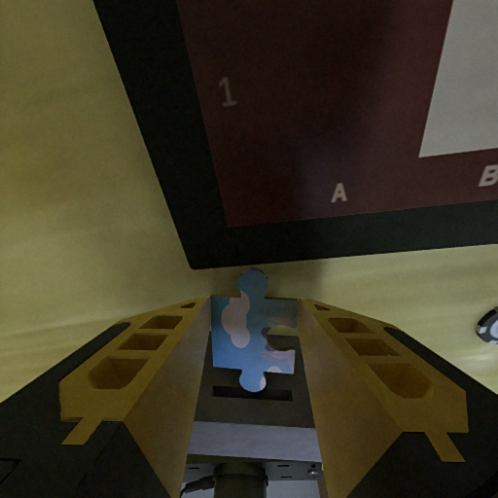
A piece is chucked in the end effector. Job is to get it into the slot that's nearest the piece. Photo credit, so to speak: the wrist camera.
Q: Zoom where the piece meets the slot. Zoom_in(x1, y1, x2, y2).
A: zoom_in(140, 240, 340, 440)
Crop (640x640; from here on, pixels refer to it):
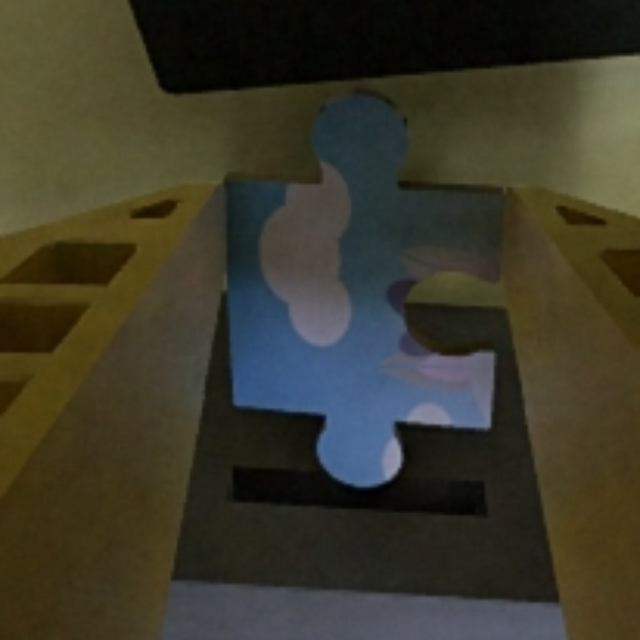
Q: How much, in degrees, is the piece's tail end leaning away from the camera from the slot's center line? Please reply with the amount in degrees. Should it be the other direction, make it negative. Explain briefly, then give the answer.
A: Leading end at [359, 479]
50 mm back along its center line: [360, 217]
If it were straight, that would be at [380, 276]
The difference has a component of 63.9 px farther from the camera
At about 5.5 px/mm, that's 63.9 / 5.5 = 11.6 mm
Its tail end leans asin(11.6 / 50) = 13° that way, so its leading end points closer to the camera
Answer: 13
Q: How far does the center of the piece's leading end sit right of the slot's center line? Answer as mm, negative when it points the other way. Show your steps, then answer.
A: Leading end at [359, 479], slot at [357, 491]
Gap along the axis ≈ 4.7 mm
Pushed straight in, it lands at [358, 493]
Its miss has a component of 1.5 px right
Scale that way ≈ 5.76 px/mm
Offset = 1.5 / 5.76 = 0.3 mm
Answer: 0.3
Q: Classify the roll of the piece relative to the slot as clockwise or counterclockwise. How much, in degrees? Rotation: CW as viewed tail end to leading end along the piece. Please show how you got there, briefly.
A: Across its leading end, its midline runs from [334, 476] to [385, 481]
Matched to the slot, that would run from [334, 478] to [385, 479]
So it's rolled about 5° clockwise
Answer: 5° clockwise
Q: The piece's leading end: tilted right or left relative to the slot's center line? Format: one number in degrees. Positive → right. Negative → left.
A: 4
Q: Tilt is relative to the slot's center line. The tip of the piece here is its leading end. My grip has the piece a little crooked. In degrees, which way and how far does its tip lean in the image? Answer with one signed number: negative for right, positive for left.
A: -4°
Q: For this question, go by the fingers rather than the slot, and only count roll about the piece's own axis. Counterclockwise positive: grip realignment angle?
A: +6°
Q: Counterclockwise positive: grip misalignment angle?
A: -6°
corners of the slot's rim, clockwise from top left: [231, 466], [483, 481], [488, 517], [225, 501]
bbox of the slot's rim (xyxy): [225, 466, 488, 517]
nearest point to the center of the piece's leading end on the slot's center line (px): [358, 476]
